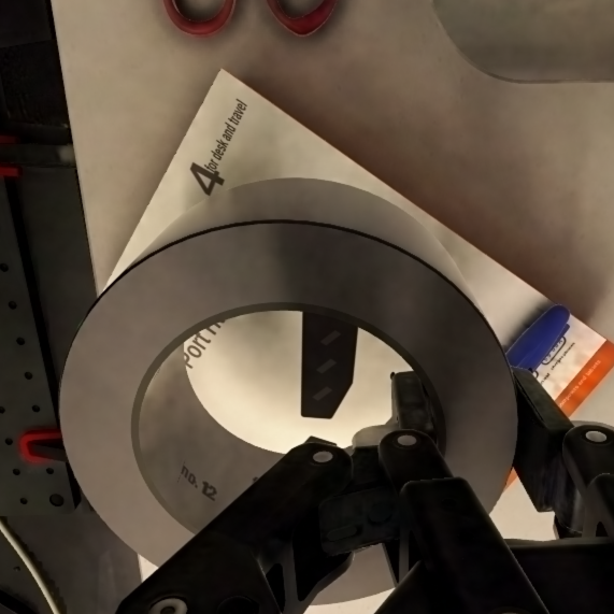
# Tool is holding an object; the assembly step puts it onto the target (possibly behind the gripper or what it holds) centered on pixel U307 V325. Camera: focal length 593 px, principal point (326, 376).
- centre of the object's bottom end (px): (299, 360)
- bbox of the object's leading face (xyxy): [121, 178, 478, 498]
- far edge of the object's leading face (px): (287, 497)
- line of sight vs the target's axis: 15.8°
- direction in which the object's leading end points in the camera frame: [0.02, -0.48, 0.88]
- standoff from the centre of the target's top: 48.7 mm
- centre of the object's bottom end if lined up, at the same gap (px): (304, 365)
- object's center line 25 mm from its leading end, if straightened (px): (296, 388)
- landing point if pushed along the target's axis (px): (303, 321)

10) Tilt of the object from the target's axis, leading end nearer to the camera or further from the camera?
nearer

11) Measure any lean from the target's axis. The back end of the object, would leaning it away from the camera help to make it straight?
No

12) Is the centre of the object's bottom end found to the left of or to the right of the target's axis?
left

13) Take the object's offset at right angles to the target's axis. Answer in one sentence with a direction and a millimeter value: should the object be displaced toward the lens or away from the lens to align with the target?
It should be displaced 1.5 mm away from the lens.

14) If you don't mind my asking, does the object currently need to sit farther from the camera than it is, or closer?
farther
